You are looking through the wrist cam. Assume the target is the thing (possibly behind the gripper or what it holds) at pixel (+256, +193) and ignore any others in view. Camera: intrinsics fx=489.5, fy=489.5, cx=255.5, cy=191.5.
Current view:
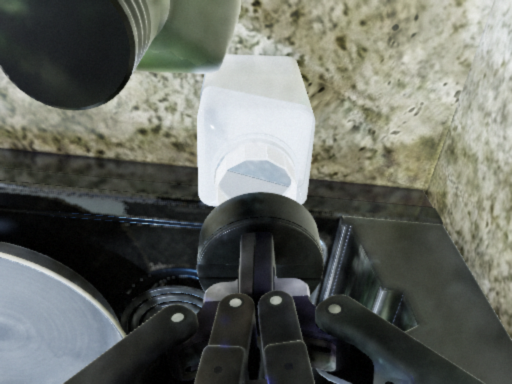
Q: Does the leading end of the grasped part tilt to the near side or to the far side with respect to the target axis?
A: Near side
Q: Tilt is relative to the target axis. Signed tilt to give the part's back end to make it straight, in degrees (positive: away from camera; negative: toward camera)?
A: -4°
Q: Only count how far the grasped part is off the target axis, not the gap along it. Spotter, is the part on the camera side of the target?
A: Yes
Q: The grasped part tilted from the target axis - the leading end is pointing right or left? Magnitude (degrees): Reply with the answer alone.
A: 1° left
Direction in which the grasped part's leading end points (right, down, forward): [-0.04, -0.58, 0.82]
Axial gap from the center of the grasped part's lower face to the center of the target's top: 63 mm
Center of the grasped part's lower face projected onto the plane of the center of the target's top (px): (255, 172)
